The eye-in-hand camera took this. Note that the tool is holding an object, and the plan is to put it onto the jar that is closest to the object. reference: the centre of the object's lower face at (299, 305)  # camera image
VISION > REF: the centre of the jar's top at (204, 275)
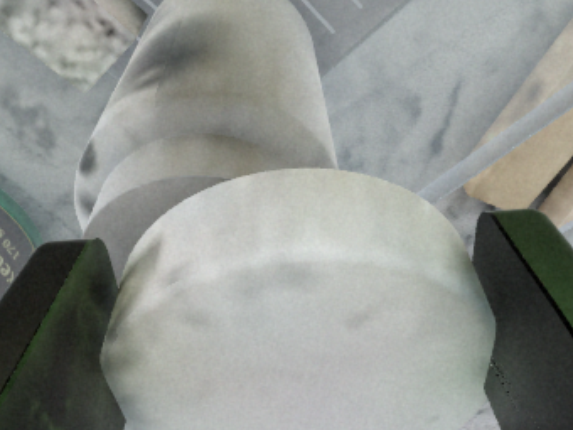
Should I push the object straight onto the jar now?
No. Tilt the object's tail end 2° closer to the camera, pivoting on its leading end. Move the object 14.4 mm left and 10.6 mm farther from the camera. Then slide it straight on.
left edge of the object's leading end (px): (121, 303)
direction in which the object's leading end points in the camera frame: [-0.07, -0.62, 0.78]
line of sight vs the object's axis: 50°
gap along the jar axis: 16.4 mm
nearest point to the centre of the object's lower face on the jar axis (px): (195, 355)
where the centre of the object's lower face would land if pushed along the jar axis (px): (294, 229)
